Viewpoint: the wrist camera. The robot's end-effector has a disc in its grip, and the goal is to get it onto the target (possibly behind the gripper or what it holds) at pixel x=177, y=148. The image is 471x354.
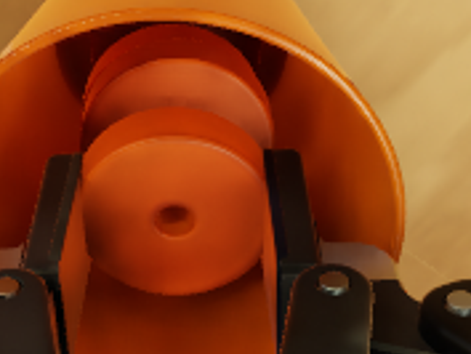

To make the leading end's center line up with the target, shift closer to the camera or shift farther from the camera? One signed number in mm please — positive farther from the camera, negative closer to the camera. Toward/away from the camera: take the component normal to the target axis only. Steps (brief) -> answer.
Leading end at (175, 188), target at (177, 148)
Gap along the axis ≈ 3.3 mm
Pushed straight on, it lands at (175, 179)
Its miss has a component of 30.6 px farther from the camera
Scale that way ≈ 4.58 px/mm
Offset = 30.6 / 4.58 = 6.7 mm
Answer: -6.7
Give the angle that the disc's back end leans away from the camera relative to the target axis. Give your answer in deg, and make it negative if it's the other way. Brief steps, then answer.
If it were straight, the disc would be seen about 32° from end-on
It's seen about 37° from end-on
Its back end leans 37 - 32 = 5° farther from the camera, so its leading end points closer to the camera
Answer: 5
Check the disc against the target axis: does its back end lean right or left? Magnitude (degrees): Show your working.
Leading end at (175, 188)
10 mm back along its center line: (175, 221)
If it were straight, that would be at (174, 217)
The difference has a component of 0.5 px right
At about 5.58 px/mm, that's 0.5 / 5.58 = 0.1 mm
Its back end leans asin(0.1 / 10) = 1° that way, so its leading end points left
Answer: right, 1°
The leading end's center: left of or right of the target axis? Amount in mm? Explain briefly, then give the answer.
Leading end at (175, 188), target at (177, 148)
Gap along the axis ≈ 3.3 mm
Pushed straight on, it lands at (175, 179)
Its miss has a component of 1.3 px left
Scale that way ≈ 5.3 px/mm
Offset = 1.3 / 5.3 = 0.2 mm
Answer: left, 0.2 mm
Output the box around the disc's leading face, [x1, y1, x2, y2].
[78, 105, 272, 261]
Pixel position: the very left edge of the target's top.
(78, 147)
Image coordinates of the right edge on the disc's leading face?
(273, 189)
